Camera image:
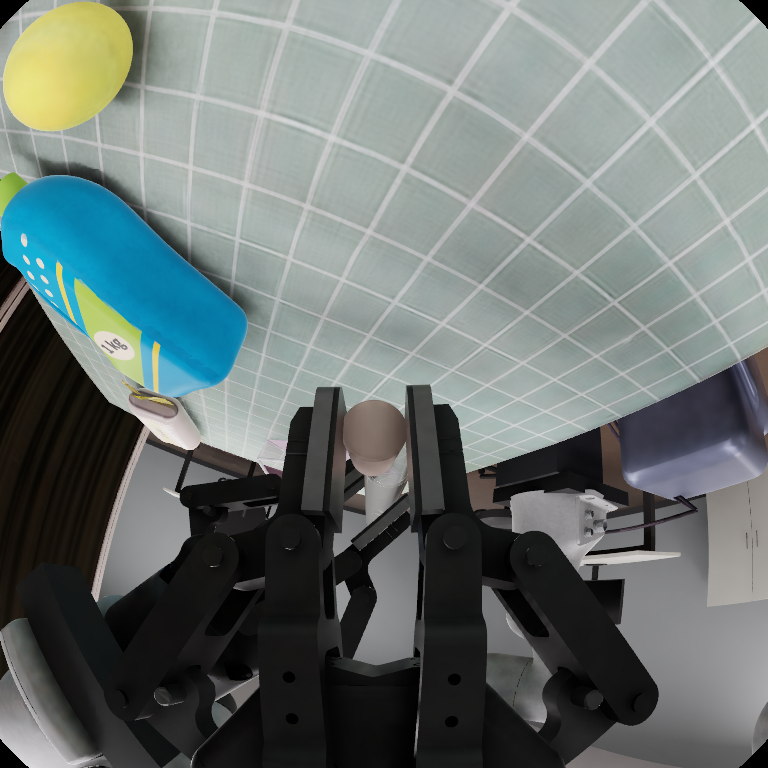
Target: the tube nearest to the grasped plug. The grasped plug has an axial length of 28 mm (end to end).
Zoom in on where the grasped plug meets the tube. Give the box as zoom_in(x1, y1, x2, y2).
zoom_in(320, 410, 460, 550)
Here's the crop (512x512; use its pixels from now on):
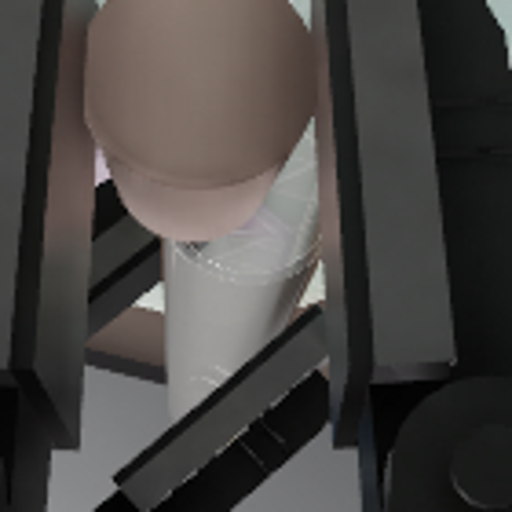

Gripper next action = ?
Shift the grasped plug 6 mm to the right. Then guide it straight in.
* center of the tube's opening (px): (250, 190)
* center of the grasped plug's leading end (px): (192, 168)
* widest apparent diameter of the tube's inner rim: 164 px
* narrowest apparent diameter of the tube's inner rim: 155 px
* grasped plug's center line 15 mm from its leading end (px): (195, 120)
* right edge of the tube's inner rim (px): (332, 199)
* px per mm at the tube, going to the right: 9.8
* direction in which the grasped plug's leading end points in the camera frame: [-0.05, 0.47, 0.88]
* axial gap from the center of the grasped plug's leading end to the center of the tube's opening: 4 mm
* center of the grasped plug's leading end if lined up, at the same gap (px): (253, 177)
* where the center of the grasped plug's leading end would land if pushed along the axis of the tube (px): (191, 181)
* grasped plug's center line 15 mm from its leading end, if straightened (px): (194, 120)
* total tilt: 0 deg
